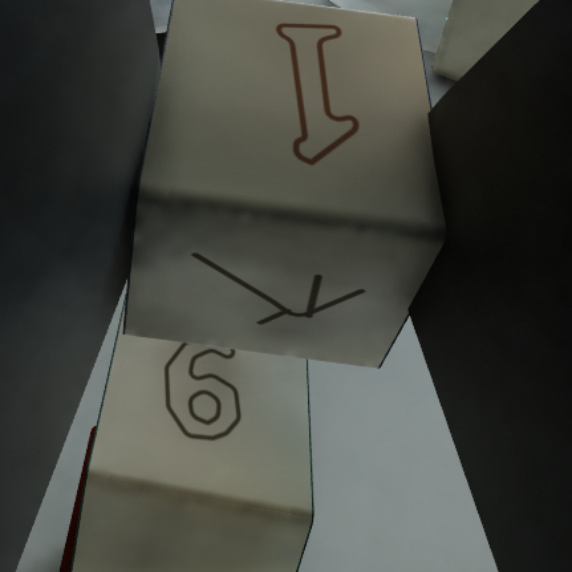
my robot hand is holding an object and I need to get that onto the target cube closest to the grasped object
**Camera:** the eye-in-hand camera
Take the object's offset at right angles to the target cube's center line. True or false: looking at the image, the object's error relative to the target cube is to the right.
True
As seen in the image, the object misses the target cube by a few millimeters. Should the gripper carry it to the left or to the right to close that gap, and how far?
To the left, 1.6 mm
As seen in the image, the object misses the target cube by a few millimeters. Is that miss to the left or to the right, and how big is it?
To the right, 1.6 mm
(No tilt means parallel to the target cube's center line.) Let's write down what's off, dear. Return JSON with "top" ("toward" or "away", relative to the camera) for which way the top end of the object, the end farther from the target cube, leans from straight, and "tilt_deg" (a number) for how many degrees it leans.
{"top": "toward", "tilt_deg": 17}
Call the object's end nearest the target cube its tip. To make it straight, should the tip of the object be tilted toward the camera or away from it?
The tip should be tilted 17° toward the camera.
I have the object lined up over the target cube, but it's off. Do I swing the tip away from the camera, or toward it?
Toward the camera.
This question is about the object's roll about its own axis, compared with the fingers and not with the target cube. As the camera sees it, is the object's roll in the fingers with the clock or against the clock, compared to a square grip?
against the clock
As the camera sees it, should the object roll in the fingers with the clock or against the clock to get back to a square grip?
with the clock
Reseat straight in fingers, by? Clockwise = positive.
+2°
